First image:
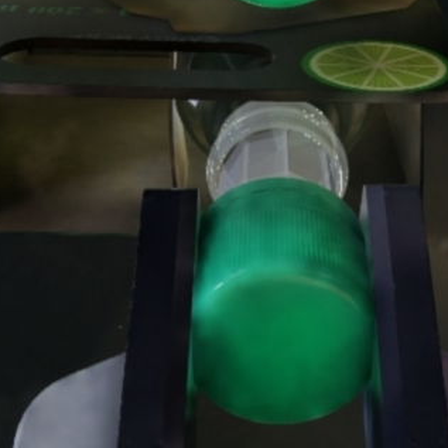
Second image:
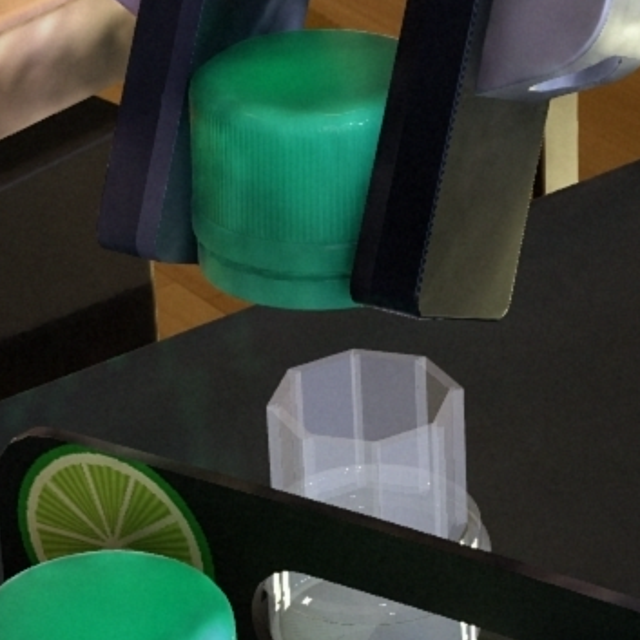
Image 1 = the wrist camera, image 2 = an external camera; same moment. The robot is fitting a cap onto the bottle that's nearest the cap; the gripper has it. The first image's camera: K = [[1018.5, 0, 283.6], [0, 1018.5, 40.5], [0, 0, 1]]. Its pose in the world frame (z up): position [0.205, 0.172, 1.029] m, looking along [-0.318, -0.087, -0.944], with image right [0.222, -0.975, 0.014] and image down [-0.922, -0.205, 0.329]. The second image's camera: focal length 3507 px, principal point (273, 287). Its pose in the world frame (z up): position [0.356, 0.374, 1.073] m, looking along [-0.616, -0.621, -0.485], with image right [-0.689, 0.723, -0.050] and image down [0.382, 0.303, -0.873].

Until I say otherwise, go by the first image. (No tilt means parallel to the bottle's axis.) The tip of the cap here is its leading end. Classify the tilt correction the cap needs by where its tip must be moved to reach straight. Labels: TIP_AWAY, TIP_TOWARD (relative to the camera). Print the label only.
TIP_AWAY
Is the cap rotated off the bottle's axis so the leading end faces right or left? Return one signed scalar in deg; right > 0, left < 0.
-1.3
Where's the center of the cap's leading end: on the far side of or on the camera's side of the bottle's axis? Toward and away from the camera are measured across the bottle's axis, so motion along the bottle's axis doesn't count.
Camera's side
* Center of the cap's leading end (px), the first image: (278, 253)
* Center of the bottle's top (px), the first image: (278, 227)
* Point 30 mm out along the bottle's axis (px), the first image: (280, 337)
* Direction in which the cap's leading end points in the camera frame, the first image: [-0.04, -0.39, 0.92]
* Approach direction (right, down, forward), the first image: [-0.01, -0.33, 0.94]
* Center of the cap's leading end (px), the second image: (322, 257)
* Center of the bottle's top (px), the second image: (365, 398)
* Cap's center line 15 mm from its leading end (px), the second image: (317, 122)
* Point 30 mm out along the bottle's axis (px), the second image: (354, 147)
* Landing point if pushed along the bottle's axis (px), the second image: (330, 432)
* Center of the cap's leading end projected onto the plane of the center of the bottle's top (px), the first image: (277, 185)
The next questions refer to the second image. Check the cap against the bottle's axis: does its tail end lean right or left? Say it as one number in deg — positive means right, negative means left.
0.7
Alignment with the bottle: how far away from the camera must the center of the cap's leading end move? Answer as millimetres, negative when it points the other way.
6.6
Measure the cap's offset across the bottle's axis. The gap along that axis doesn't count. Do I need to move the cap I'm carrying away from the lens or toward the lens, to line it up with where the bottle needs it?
I need to move it away from the lens.
